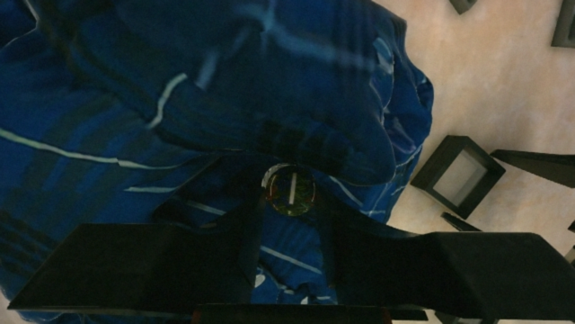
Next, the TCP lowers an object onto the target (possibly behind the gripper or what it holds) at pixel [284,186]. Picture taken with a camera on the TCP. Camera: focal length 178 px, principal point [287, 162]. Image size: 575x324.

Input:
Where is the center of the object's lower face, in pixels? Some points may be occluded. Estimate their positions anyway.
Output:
[292, 190]

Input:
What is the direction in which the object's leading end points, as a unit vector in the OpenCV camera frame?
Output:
[0.02, -0.20, 0.98]

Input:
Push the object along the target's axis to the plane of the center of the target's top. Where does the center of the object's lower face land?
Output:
[290, 185]

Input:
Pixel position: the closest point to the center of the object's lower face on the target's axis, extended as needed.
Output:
[286, 191]
